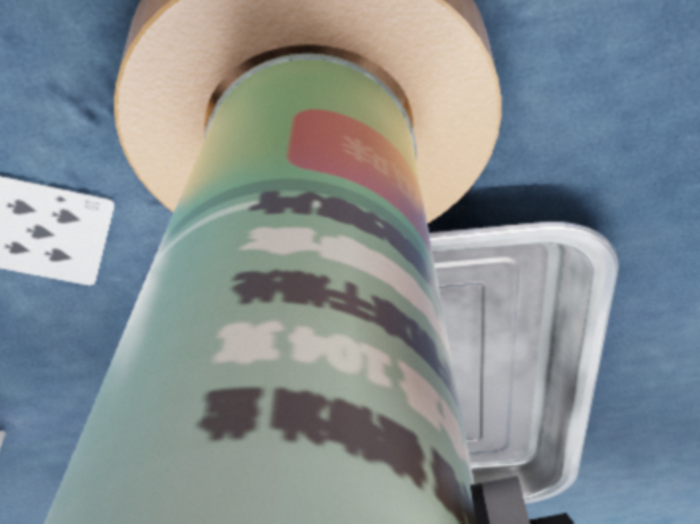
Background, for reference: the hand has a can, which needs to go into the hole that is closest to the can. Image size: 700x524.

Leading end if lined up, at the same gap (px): (309, 159)
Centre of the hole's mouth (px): (309, 131)
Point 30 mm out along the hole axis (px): (309, 194)
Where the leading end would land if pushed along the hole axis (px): (310, 129)
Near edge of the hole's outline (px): (309, 44)
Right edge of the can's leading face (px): (416, 158)
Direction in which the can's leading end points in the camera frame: [0.01, -0.45, 0.89]
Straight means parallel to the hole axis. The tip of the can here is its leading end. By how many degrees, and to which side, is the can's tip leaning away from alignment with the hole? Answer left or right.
2 degrees, right
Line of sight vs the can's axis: 23°
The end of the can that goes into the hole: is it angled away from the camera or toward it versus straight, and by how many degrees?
Away from the camera, 20°
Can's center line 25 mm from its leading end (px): (306, 189)
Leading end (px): (310, 156)
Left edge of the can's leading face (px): (204, 155)
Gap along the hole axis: 13.7 mm
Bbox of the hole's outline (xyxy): [204, 44, 412, 203]
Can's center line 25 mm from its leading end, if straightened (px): (310, 212)
